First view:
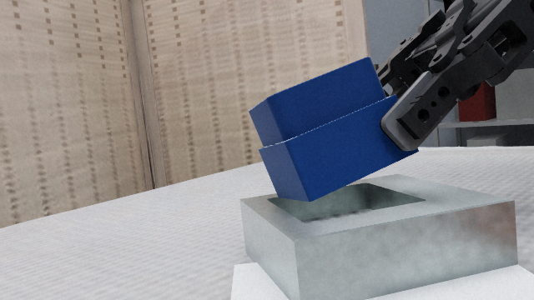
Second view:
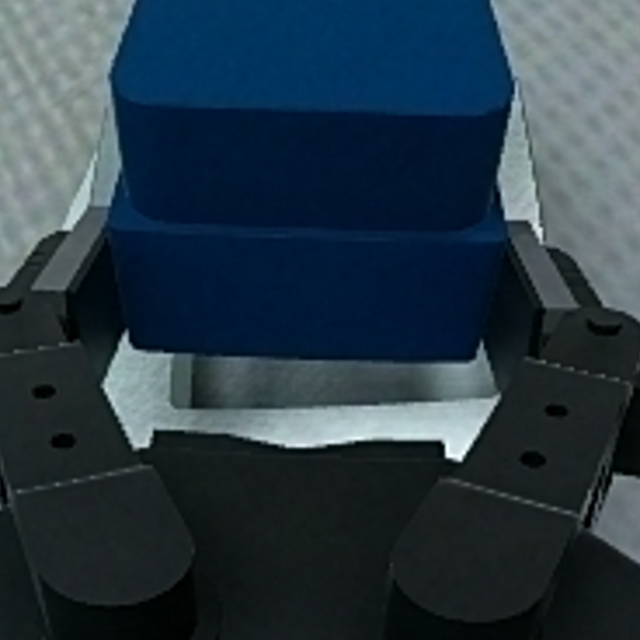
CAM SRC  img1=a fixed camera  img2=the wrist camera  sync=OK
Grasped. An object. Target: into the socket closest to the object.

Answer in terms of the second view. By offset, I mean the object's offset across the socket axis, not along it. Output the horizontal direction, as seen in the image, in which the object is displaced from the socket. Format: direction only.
left

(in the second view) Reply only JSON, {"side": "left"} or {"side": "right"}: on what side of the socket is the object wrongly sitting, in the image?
{"side": "left"}

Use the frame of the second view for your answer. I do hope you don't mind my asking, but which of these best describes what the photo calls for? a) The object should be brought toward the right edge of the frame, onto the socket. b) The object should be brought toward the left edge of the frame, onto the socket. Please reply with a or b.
a

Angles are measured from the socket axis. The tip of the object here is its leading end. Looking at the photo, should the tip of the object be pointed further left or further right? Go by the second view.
It should be pointed further right.

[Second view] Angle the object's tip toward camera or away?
away

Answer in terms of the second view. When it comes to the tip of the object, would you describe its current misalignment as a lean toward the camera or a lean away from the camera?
Toward
